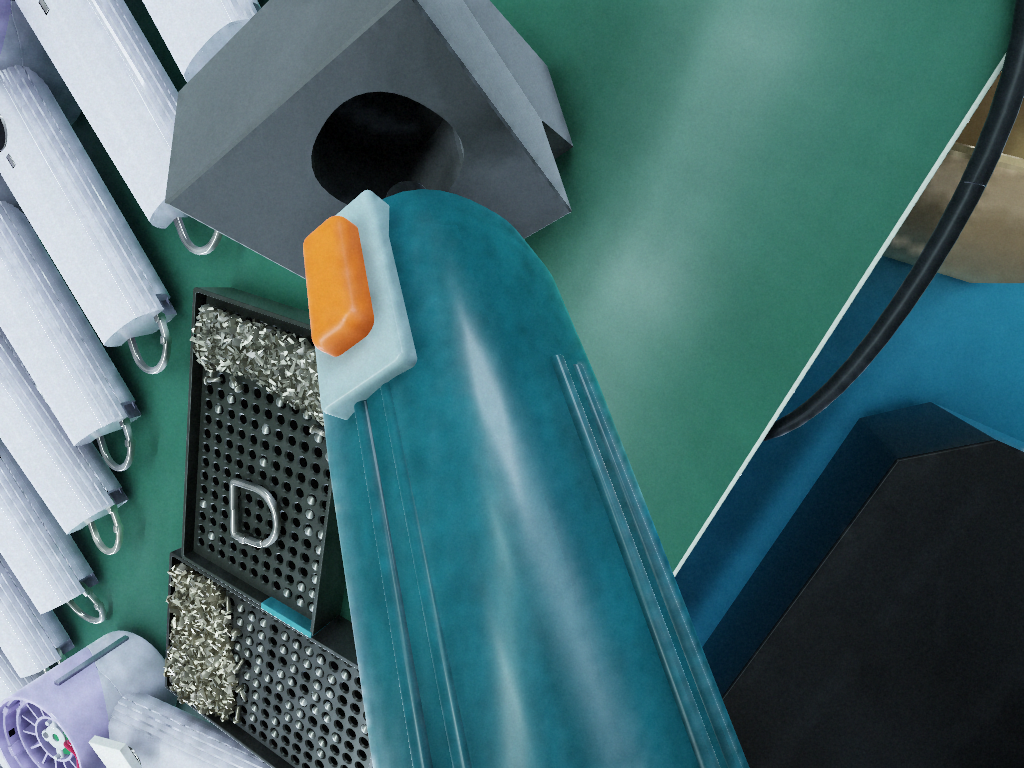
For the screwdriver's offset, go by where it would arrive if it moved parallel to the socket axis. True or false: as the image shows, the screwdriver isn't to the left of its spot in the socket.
True

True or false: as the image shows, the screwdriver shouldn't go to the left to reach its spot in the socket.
False

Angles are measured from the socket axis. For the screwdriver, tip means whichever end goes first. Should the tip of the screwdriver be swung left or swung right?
It should be swung right.

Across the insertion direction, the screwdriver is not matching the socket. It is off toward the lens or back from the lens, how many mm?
Back from the lens, 7 mm.

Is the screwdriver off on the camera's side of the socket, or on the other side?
the other side

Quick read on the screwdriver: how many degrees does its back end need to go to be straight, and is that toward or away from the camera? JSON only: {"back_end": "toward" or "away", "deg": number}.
{"back_end": "away", "deg": 6}

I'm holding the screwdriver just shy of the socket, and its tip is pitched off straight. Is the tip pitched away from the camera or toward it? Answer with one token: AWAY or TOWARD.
AWAY

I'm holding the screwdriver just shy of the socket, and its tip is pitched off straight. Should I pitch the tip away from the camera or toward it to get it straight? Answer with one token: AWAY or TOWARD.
TOWARD
